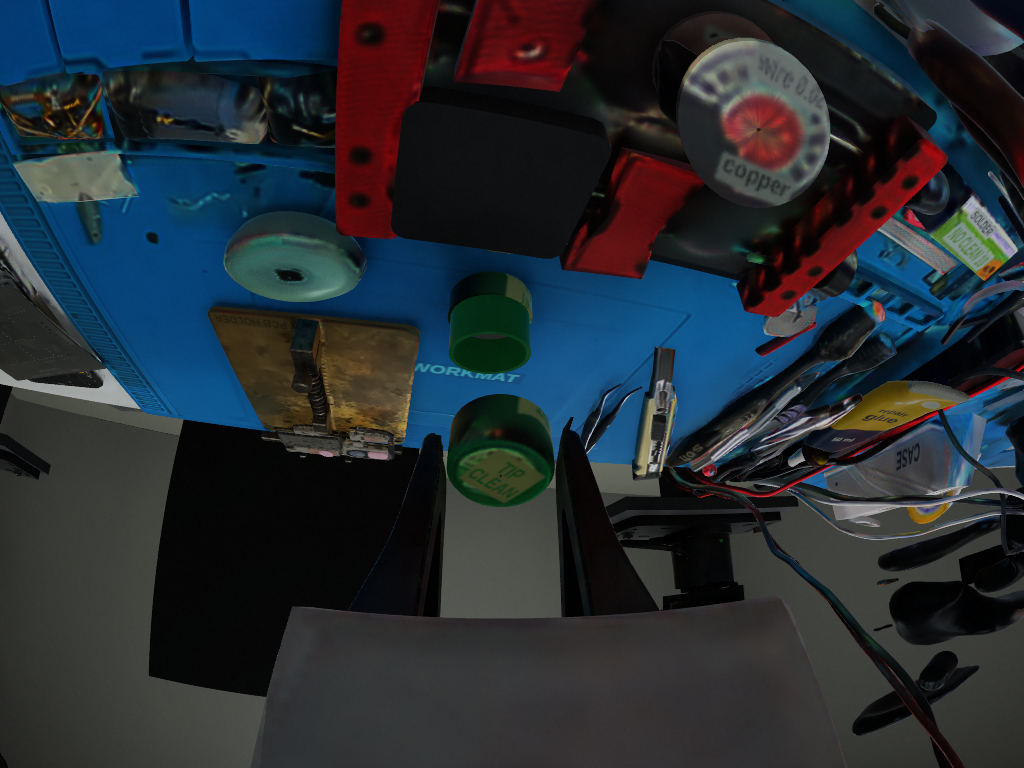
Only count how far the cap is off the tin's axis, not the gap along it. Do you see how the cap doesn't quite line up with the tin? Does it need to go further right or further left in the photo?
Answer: It needs to go further left.
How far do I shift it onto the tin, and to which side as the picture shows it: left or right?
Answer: 3.3 mm to the left
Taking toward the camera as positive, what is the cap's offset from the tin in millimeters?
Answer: -1.5 mm
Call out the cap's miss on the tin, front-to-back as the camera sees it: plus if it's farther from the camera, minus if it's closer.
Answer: +1.5 mm
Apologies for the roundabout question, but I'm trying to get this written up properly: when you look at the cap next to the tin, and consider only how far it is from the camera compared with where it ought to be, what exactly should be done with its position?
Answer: Move it closer to the camera
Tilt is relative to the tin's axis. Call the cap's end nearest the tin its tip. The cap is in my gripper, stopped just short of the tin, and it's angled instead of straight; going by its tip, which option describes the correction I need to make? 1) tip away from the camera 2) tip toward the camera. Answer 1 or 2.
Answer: 2
